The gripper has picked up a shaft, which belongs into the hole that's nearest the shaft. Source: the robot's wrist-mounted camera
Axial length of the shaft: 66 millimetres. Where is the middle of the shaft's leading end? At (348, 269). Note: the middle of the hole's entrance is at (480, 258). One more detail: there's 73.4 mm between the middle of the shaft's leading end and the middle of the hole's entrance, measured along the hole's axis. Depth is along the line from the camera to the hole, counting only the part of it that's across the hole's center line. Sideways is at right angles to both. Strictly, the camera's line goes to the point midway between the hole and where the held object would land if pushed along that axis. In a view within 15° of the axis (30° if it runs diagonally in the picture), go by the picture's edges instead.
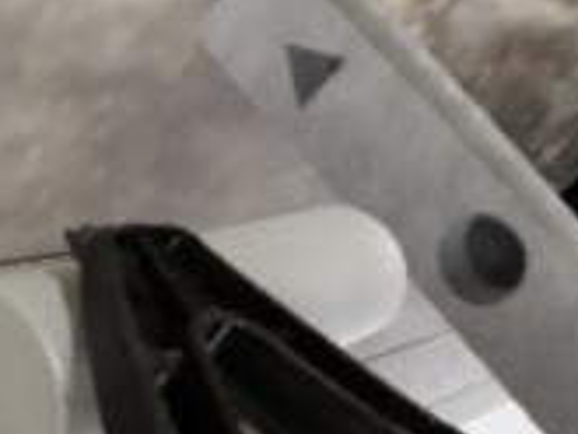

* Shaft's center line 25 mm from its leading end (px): (255, 300)
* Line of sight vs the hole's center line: 15°
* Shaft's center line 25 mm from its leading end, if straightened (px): (272, 293)
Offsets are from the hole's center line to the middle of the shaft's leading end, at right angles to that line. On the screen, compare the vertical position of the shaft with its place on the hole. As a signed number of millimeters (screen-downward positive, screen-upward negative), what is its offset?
-7.2 mm
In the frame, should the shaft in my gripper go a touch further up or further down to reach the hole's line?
down
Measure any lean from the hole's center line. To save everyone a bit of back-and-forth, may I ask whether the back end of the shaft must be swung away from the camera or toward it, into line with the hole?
Toward
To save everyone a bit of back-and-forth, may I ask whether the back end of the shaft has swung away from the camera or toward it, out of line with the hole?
Away
